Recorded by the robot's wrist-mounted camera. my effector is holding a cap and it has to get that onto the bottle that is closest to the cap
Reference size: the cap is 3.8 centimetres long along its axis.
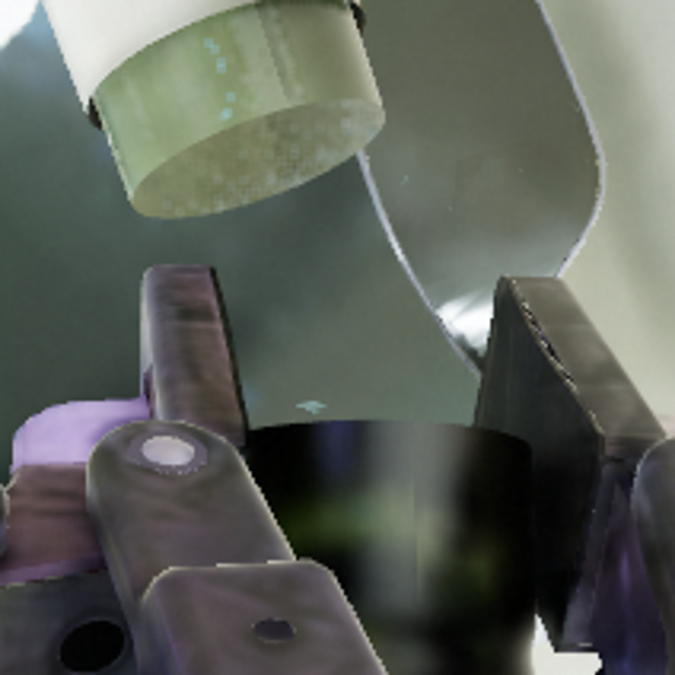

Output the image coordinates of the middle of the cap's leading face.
[365, 453]

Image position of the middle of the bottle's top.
[257, 162]

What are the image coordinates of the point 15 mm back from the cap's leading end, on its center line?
[367, 611]

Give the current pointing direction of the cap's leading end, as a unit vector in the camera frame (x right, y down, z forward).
[0.03, -0.98, 0.22]

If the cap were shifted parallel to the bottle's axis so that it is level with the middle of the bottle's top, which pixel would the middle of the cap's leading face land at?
[257, 145]

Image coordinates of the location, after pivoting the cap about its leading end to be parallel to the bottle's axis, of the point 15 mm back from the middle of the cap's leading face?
[418, 604]

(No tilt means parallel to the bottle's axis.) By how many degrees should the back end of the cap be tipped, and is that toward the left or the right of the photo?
18°, toward the right.

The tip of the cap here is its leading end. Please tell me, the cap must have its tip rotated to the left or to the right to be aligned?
To the left.

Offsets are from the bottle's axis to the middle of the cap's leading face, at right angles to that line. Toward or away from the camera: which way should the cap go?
Away from the camera

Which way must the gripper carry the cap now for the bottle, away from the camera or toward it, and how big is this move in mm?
Away from the camera, 5.4 mm.

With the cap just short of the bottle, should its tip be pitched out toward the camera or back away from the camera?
Out toward the camera

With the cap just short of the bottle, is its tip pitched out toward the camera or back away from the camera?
Back away from the camera
